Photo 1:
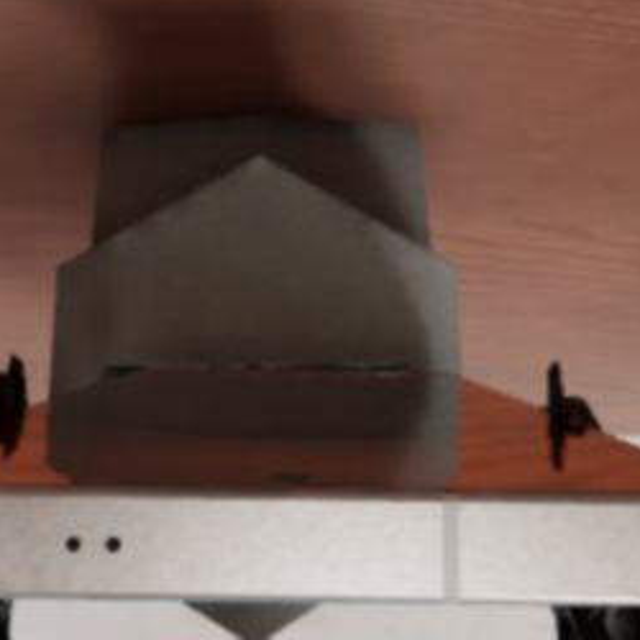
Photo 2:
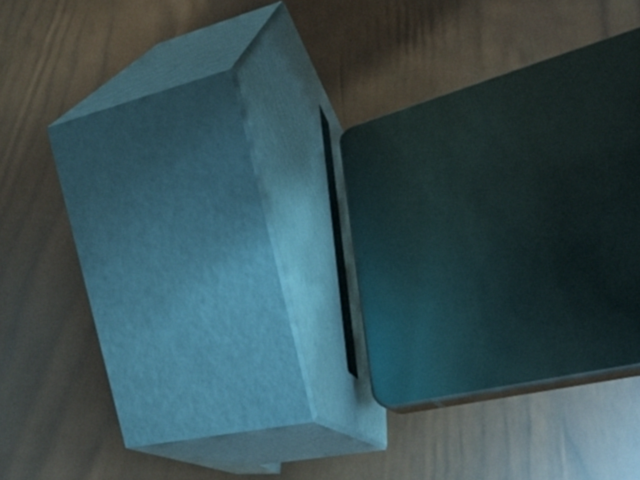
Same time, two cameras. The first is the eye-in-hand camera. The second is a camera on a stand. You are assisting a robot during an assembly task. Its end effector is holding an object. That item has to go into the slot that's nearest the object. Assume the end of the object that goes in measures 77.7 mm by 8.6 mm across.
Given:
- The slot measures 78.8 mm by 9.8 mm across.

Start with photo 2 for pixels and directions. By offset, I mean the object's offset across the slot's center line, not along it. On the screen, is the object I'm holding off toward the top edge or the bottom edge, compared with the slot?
bottom
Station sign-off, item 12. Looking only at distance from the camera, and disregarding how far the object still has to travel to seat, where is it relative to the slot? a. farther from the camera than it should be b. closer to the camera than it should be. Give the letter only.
b
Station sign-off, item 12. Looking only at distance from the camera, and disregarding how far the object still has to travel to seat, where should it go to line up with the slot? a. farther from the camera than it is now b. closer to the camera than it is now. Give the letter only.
a
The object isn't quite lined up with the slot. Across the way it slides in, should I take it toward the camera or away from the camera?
away
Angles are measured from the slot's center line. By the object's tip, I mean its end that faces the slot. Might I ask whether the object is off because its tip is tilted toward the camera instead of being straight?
No
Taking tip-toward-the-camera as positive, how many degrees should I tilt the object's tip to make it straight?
4 degrees
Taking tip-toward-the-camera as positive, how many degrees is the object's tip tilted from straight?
-4 degrees
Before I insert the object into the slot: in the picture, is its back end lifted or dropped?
Lifted
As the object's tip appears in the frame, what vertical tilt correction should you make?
Tip tilted up
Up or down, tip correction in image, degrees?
Up 3°
